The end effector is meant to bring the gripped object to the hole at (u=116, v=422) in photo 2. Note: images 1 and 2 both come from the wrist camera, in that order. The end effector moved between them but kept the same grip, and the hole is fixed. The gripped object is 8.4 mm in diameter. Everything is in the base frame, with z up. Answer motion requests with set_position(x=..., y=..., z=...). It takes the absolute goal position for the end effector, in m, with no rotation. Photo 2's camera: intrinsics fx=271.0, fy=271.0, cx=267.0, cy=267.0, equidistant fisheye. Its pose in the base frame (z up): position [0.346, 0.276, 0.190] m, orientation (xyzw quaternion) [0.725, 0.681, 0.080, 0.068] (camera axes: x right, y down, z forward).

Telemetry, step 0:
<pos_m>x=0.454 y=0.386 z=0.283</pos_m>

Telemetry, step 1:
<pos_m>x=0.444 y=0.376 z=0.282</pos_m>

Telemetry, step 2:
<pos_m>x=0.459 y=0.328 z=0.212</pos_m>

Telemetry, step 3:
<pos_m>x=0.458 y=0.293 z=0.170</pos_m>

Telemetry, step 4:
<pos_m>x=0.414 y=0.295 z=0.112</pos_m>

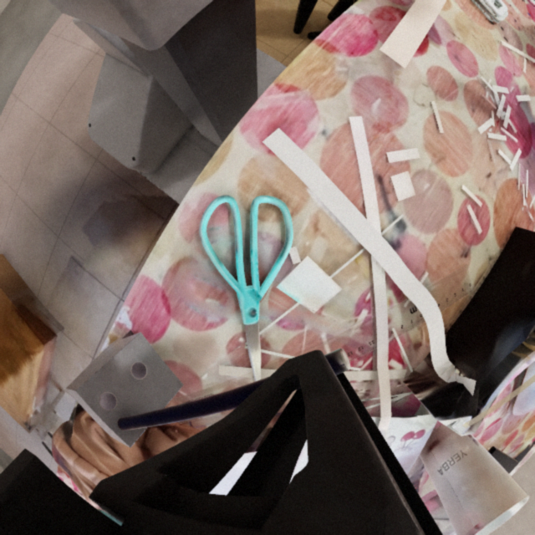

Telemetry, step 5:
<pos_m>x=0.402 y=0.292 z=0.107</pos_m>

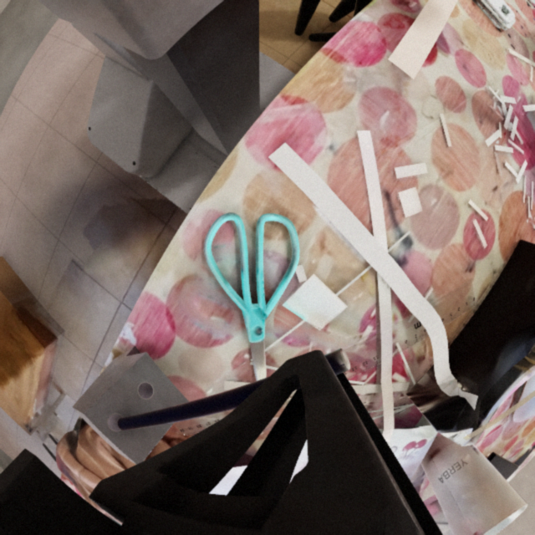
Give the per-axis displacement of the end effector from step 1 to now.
x=-0.042 y=-0.084 z=-0.175
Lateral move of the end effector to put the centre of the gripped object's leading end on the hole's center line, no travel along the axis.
set_position(x=0.400, y=0.290, z=0.109)
